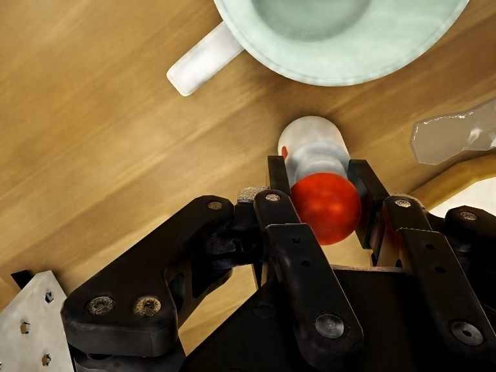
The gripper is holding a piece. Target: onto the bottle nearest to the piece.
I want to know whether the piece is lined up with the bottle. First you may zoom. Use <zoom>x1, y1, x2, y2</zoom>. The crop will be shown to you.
<zoom>260, 130, 410, 280</zoom>
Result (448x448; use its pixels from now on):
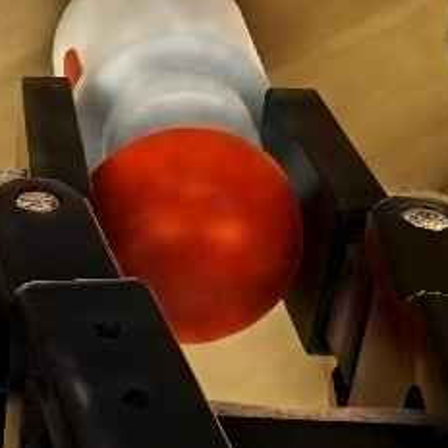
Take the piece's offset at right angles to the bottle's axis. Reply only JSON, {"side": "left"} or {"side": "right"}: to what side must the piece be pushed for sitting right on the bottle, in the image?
{"side": "right"}
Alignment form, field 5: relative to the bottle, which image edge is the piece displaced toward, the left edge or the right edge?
Left edge
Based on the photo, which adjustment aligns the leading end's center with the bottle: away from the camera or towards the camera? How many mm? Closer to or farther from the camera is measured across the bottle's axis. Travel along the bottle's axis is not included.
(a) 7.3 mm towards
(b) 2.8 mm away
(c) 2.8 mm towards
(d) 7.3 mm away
c
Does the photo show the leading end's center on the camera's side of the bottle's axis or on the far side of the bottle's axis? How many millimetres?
2.8 mm to the far side
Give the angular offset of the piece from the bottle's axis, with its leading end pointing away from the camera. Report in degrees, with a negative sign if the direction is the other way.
-3
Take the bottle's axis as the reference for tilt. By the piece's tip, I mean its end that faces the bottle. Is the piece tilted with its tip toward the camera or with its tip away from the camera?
It's tilted 3° with its tip toward the camera.
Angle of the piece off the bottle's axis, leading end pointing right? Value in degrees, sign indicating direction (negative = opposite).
-1
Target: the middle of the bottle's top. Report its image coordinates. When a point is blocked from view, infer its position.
(184, 166)
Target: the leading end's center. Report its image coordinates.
(181, 226)
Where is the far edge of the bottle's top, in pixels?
(204, 233)
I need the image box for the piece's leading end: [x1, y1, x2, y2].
[69, 125, 296, 319]
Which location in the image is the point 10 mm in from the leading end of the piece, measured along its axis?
(195, 266)
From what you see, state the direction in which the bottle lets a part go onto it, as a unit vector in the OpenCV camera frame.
[0.05, -0.41, 0.91]
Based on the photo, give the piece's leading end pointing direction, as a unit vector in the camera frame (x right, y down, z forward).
[0.01, -0.45, 0.89]
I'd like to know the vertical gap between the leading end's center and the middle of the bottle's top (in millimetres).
11.8
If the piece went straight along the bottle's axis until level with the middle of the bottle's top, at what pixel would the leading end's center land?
(171, 188)
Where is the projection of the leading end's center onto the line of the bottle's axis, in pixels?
(196, 202)
